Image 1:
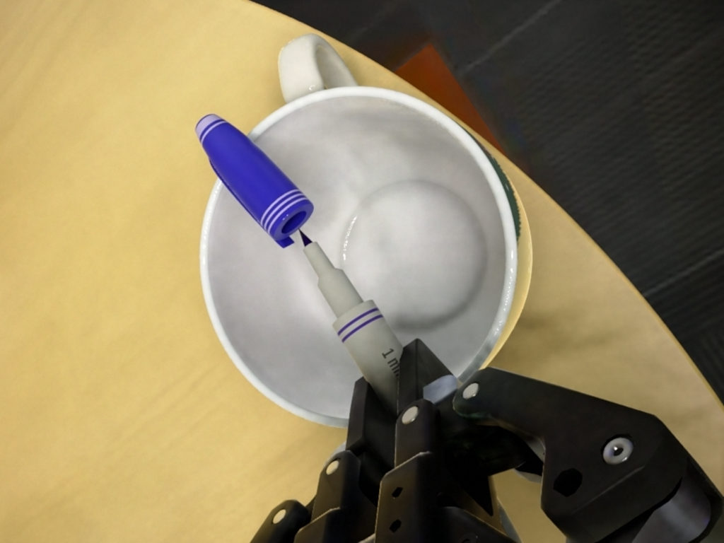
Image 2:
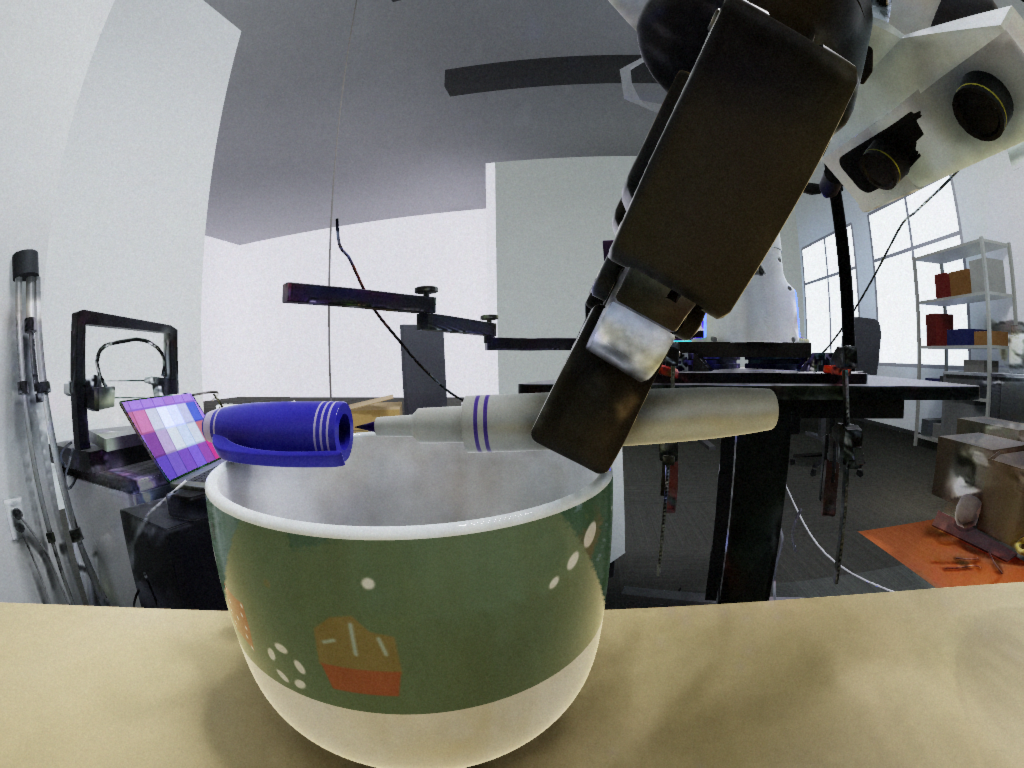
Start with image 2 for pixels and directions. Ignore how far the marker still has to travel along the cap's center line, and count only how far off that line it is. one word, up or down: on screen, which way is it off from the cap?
up
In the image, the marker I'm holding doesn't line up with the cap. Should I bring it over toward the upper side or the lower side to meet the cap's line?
lower
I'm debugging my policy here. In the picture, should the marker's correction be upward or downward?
Downward
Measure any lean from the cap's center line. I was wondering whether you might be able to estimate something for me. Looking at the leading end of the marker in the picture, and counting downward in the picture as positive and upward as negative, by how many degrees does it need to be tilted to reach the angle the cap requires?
-2°
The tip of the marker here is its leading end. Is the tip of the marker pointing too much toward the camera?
No
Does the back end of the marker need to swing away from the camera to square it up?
Yes
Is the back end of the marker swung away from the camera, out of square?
No
